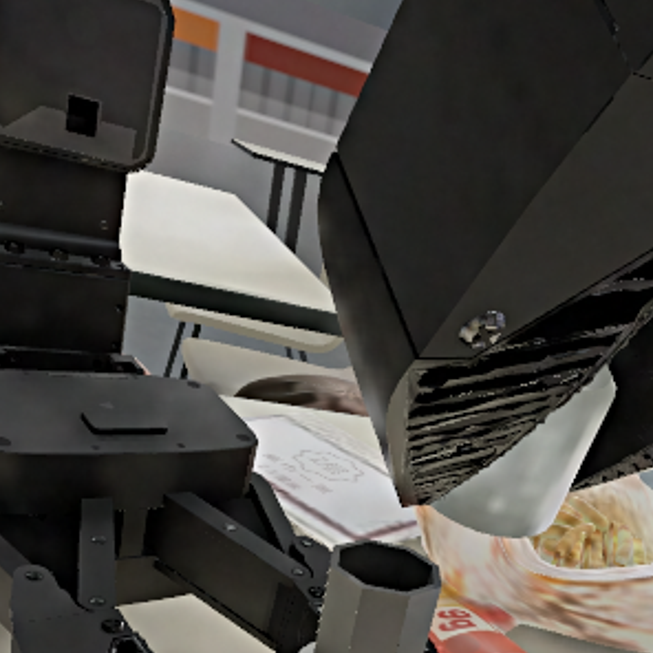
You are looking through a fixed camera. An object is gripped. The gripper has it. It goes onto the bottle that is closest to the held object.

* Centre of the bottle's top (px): [386, 565]
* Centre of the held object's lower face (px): [482, 489]
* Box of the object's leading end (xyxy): [409, 445, 554, 538]
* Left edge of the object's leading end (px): [409, 463]
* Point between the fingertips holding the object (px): [470, 480]
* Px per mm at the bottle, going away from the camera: 2.4
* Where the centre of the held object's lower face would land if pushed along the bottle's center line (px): [458, 577]
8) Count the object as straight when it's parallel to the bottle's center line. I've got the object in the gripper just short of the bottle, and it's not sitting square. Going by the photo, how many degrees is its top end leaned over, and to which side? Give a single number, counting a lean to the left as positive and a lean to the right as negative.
-5°
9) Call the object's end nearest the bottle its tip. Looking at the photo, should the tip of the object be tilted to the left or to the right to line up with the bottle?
To the right.
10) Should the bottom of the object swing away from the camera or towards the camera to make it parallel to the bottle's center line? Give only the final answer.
Towards
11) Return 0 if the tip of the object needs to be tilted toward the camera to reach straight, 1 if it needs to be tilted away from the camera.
0
